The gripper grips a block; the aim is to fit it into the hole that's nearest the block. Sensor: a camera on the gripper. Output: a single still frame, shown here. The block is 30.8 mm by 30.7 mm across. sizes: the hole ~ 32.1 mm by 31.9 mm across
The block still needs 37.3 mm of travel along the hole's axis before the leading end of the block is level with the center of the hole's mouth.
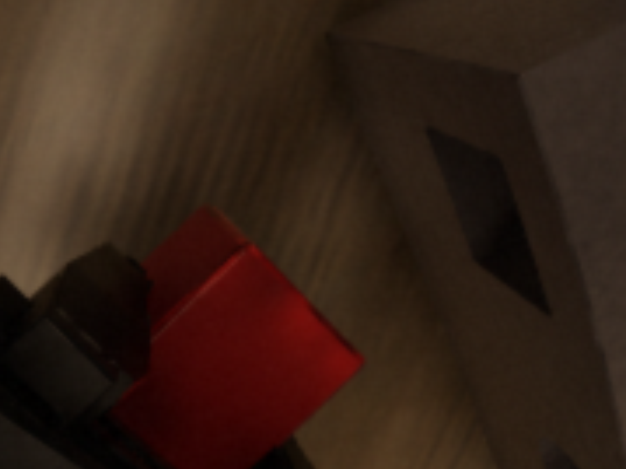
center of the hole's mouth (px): [485, 216]
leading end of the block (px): [284, 276]
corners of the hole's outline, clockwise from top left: [422, 123], [501, 157], [553, 319], [473, 261]
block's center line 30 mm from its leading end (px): [161, 394]
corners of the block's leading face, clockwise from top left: [208, 198], [251, 238], [370, 363], [309, 305]
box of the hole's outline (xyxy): [422, 123, 553, 319]
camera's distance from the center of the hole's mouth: 14.7 cm
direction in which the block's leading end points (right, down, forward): [0.72, -0.68, 0.13]
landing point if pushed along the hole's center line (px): [468, 182]
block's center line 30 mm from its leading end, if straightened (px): [131, 353]
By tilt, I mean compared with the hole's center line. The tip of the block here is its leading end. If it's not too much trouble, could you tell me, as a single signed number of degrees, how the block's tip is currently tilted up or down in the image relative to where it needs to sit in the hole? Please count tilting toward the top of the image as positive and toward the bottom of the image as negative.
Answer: +17°
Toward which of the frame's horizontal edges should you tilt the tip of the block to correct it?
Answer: Toward the bottom edge
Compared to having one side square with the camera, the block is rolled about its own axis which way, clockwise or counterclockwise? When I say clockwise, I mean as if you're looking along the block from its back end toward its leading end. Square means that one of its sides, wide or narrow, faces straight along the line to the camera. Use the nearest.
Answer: clockwise
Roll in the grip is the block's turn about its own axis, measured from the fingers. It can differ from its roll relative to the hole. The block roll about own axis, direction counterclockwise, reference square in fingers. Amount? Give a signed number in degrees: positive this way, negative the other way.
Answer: -5
